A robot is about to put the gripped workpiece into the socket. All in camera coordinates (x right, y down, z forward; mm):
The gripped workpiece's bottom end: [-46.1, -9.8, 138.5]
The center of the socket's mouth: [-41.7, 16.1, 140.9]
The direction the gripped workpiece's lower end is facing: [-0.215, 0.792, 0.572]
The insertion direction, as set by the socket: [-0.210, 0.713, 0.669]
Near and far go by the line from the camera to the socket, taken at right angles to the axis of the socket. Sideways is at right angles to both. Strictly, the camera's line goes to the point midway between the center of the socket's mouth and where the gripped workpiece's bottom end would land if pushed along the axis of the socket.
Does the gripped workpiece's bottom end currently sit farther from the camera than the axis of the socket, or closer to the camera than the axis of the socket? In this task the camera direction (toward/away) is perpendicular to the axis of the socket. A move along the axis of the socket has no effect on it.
farther
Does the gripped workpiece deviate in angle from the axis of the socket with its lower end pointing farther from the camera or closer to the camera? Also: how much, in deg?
closer, 7 degrees
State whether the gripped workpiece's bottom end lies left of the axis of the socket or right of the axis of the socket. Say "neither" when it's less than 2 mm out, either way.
left
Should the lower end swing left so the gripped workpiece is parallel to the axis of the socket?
no
